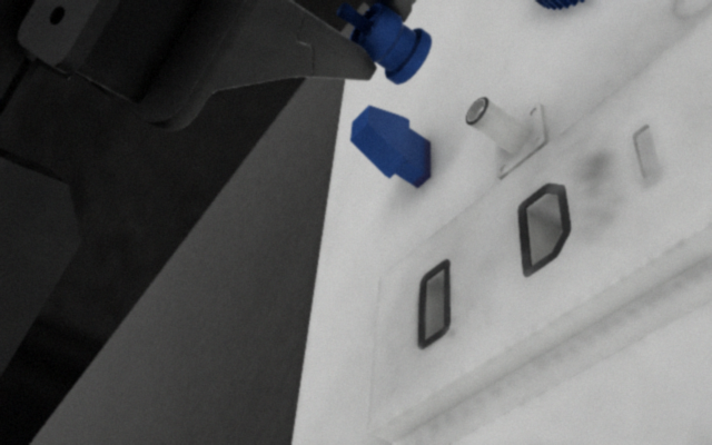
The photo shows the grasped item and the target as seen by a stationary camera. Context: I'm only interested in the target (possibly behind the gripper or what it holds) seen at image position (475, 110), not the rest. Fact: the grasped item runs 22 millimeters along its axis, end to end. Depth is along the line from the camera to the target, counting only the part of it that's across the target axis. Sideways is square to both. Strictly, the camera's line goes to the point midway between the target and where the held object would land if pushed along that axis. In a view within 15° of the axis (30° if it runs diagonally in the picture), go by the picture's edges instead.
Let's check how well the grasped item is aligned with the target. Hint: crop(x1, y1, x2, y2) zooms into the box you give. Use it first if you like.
crop(300, 0, 560, 260)
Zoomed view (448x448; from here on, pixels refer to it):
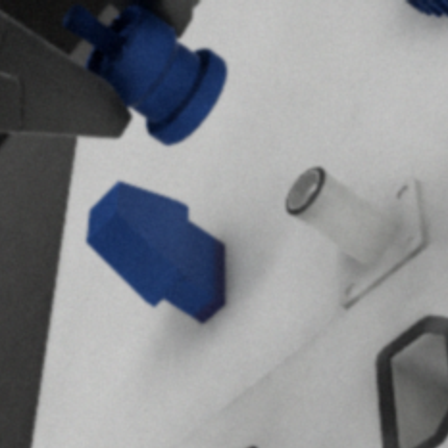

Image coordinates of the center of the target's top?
(303, 189)

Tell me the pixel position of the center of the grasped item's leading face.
(195, 103)

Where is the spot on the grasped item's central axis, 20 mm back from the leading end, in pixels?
(82, 22)

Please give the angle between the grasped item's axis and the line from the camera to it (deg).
69 deg

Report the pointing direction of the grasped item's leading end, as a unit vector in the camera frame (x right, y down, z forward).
[0.79, 0.47, 0.40]

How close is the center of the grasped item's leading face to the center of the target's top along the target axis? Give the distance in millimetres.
25.0 mm

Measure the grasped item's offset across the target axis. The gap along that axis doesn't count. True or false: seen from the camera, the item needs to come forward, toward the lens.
False

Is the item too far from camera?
No

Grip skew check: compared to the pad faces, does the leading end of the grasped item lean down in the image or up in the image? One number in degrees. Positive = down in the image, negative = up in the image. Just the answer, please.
0
